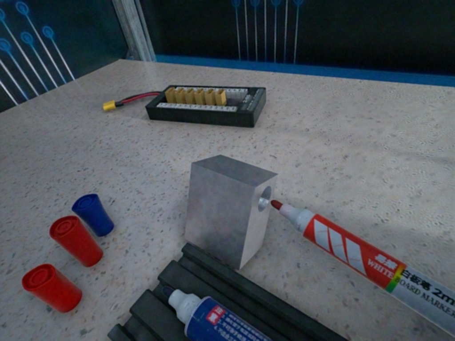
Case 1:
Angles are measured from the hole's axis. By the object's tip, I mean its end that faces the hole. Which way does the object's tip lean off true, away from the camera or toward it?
Away
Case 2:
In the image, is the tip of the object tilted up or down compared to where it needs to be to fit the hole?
up
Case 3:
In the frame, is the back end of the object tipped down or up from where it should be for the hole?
down
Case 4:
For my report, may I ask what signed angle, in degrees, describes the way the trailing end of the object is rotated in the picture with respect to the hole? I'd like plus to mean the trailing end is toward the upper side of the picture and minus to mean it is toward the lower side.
-9°
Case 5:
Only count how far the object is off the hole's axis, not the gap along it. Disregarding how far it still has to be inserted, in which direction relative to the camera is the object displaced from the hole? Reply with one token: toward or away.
away
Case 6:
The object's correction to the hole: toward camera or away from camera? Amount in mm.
Toward camera, 7.7 mm.
